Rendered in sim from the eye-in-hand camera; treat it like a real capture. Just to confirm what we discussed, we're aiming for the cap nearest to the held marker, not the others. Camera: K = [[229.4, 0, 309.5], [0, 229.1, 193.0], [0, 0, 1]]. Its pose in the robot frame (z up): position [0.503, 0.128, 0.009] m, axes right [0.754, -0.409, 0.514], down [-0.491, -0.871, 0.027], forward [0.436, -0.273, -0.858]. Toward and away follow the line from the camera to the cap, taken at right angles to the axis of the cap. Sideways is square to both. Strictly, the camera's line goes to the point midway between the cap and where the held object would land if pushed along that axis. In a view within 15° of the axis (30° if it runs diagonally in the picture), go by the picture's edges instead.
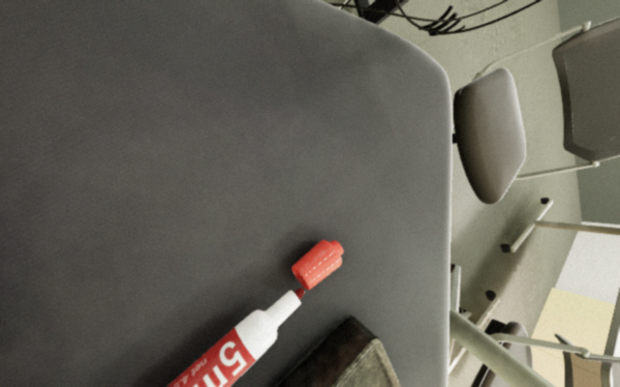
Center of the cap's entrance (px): [300, 278]
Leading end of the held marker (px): [303, 289]
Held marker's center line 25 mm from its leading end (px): [264, 326]
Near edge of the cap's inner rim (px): [302, 276]
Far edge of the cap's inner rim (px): [298, 280]
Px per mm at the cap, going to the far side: 0.4
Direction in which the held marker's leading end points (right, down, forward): [0.74, -0.53, 0.40]
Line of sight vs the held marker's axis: 82 deg
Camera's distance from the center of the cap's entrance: 13.5 cm
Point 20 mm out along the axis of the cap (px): [269, 304]
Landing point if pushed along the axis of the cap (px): [307, 285]

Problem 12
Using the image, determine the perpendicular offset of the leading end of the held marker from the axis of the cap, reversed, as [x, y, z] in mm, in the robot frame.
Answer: [0.0, 2.3, -6.3]

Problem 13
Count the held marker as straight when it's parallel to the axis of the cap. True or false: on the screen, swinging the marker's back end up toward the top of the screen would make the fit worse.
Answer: False

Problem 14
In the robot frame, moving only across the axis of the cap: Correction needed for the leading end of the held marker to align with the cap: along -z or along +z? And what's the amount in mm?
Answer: 6.3 mm -z

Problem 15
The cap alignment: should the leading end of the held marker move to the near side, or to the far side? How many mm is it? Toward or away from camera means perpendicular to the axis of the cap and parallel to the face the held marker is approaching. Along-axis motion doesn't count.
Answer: Hard to tell from this view: somewhere between 3.0 mm to the near side and 8.0 mm to the far side. A closer look or another angle would help.

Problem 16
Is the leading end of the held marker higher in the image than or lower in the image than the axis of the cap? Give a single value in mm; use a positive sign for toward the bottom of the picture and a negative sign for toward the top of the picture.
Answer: 5.4
